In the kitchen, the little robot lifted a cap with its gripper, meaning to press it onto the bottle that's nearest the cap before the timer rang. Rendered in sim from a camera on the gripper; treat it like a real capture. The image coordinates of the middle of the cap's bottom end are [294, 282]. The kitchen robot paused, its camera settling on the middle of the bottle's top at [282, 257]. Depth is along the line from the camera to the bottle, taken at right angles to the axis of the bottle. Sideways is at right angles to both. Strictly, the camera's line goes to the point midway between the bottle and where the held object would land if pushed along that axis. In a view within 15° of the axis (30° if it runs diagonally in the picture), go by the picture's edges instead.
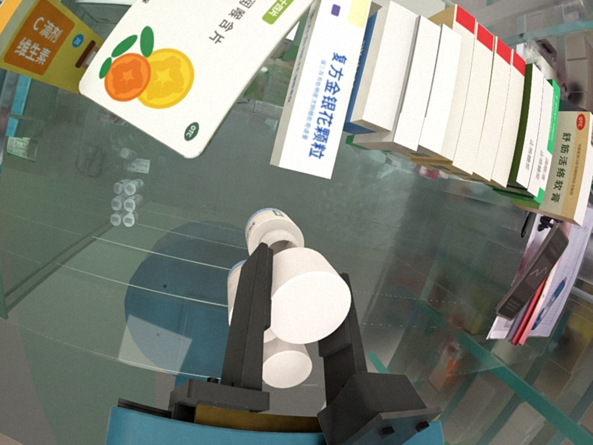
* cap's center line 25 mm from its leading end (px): [309, 309]
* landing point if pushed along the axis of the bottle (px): [282, 258]
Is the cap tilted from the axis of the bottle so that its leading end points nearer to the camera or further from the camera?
nearer
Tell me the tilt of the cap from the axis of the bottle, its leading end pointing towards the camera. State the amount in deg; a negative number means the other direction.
6
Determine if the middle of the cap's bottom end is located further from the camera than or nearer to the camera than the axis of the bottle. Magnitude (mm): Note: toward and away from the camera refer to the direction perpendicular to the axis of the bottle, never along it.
further, 1 mm
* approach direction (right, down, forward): [-0.23, -0.23, 0.95]
